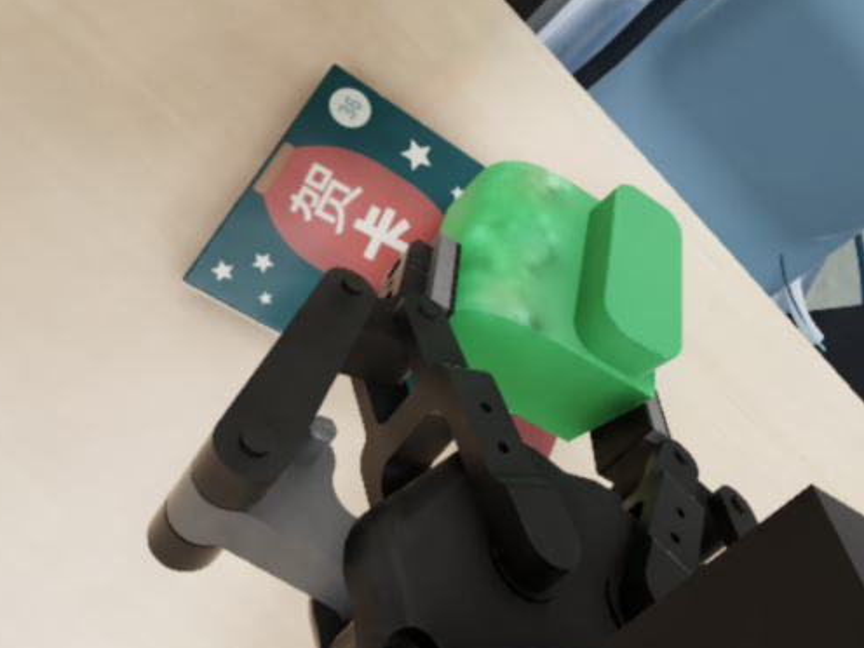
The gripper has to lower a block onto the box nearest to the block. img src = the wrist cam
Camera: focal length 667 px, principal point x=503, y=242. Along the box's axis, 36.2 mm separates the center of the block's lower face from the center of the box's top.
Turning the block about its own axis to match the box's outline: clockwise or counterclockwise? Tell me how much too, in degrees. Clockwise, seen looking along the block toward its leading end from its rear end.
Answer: 1.4° clockwise
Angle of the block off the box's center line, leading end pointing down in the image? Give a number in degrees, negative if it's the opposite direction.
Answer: +16.5
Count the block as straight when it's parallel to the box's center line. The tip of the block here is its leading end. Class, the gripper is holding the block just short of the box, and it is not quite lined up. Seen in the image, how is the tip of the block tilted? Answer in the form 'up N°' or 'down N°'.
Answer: down 16.5°
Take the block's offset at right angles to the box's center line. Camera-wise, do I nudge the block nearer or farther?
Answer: nearer
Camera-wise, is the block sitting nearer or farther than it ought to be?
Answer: farther
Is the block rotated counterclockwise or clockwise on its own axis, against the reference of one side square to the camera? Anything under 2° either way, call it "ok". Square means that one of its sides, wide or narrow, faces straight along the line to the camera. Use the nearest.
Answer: Counterclockwise
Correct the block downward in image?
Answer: No
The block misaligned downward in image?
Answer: Yes
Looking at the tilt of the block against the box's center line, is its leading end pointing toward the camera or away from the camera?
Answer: Toward
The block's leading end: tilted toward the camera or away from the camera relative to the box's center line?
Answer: Toward
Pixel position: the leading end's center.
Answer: x=504, y=318
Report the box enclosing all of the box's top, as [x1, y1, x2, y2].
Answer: [180, 60, 629, 476]
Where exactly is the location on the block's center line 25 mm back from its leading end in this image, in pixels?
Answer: x=549, y=282
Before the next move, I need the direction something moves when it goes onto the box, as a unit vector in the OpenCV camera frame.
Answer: [-0.42, 0.19, 0.89]
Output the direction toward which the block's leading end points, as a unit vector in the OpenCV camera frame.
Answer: [-0.54, 0.52, 0.66]
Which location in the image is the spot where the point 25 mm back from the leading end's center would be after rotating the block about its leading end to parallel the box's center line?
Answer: x=540, y=310
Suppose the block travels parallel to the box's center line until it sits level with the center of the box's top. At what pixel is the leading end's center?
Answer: x=464, y=327
